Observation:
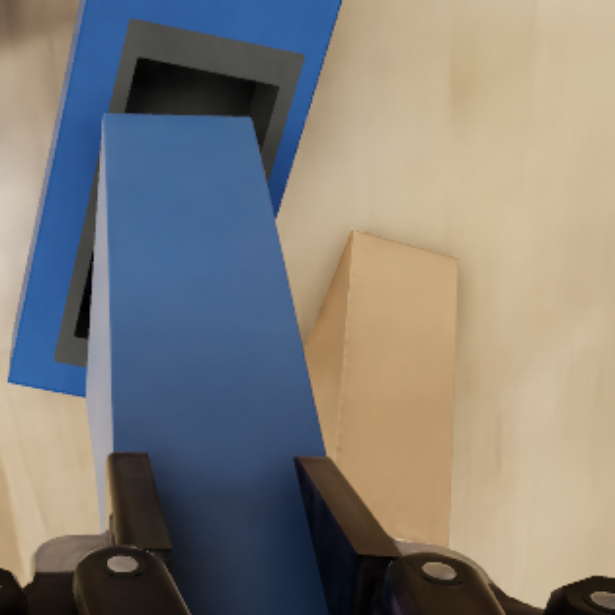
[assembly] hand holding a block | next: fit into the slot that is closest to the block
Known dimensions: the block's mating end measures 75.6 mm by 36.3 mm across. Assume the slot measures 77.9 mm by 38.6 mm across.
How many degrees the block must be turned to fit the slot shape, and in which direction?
9° clockwise

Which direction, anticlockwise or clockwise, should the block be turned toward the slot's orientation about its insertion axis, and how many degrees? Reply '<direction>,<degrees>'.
clockwise,9

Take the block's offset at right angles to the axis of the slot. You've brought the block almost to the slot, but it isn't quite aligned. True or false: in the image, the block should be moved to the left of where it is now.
False

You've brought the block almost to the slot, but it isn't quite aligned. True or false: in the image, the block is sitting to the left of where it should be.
True

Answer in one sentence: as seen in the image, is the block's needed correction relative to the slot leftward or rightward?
Its needed correction is rightward.

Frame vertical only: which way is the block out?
Toward the bottom

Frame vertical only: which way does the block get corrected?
Toward the top
